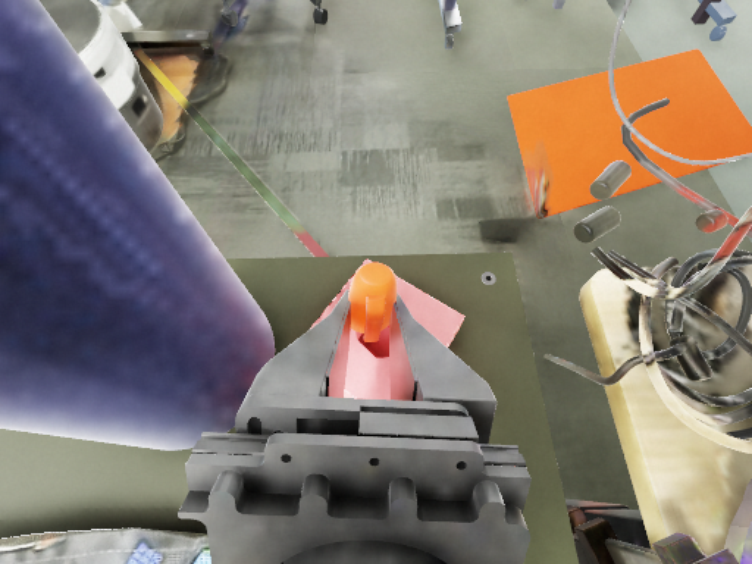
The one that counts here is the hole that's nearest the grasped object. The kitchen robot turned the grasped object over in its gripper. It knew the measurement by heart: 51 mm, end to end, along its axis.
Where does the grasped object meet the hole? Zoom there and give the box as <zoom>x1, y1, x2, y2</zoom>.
<zoom>290, 240, 460, 410</zoom>
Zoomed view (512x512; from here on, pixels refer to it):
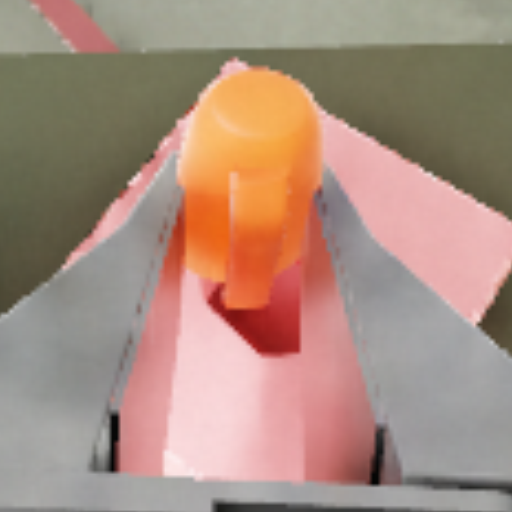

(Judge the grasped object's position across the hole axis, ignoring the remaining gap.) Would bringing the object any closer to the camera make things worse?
No

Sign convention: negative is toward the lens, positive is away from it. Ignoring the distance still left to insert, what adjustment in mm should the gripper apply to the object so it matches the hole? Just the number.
-5

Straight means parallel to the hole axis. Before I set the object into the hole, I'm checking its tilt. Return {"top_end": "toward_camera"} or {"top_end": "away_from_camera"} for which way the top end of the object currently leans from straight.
{"top_end": "toward_camera"}

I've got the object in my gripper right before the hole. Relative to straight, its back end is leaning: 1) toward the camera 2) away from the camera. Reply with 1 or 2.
1
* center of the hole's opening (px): (274, 283)
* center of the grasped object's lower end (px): (240, 242)
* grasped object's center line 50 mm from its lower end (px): (260, 109)
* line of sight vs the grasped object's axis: 20.1°
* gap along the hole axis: 7 mm
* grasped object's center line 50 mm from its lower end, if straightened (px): (228, 97)
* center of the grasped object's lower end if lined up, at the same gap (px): (274, 269)
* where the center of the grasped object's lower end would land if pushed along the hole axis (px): (242, 257)
